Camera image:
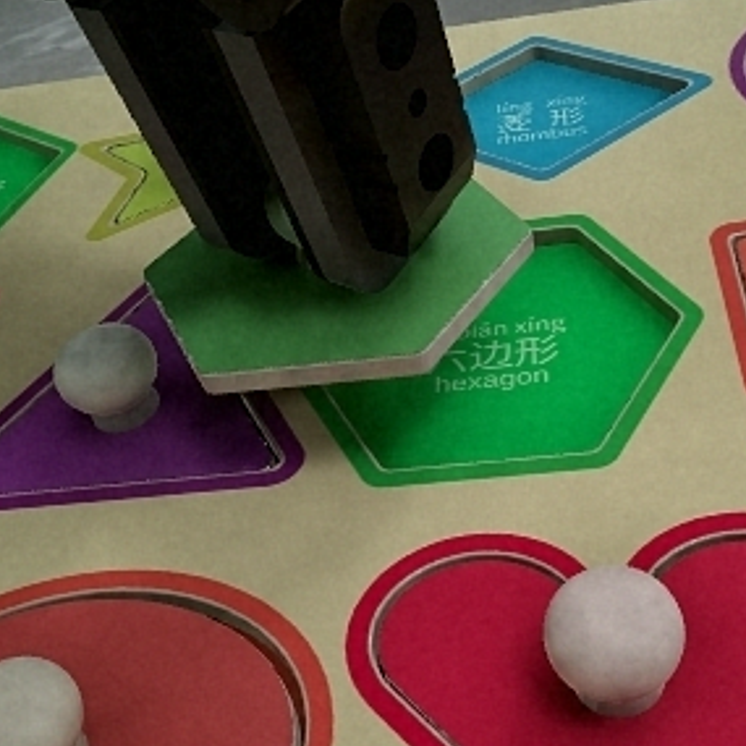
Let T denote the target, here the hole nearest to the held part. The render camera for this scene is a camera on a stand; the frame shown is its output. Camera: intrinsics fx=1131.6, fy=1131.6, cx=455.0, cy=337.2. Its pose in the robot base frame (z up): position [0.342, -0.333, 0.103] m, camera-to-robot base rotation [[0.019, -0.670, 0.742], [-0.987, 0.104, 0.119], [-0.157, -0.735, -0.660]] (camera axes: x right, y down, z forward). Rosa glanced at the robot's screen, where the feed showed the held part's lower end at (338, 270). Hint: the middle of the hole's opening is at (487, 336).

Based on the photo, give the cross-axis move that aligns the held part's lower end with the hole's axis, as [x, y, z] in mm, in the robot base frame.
[1.2, -17.2, 0.0]
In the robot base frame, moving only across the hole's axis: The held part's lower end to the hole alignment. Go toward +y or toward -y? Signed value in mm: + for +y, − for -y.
-17.2
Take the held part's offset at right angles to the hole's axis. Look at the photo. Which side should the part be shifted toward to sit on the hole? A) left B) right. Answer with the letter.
B
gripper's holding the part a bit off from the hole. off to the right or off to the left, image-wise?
to the left
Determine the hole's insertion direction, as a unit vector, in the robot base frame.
[0.00, 0.00, -1.00]
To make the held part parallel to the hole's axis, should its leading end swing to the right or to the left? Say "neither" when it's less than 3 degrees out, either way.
neither
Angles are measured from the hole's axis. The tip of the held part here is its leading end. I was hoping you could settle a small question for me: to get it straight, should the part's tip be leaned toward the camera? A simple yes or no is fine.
No
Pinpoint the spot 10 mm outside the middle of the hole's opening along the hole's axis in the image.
(477, 279)
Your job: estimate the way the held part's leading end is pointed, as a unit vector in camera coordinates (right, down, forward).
[0.15, 0.77, 0.62]
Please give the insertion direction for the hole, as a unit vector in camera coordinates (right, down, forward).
[0.16, 0.74, 0.66]
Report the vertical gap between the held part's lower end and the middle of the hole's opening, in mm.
14.8
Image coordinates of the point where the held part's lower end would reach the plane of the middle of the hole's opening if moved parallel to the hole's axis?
(362, 355)
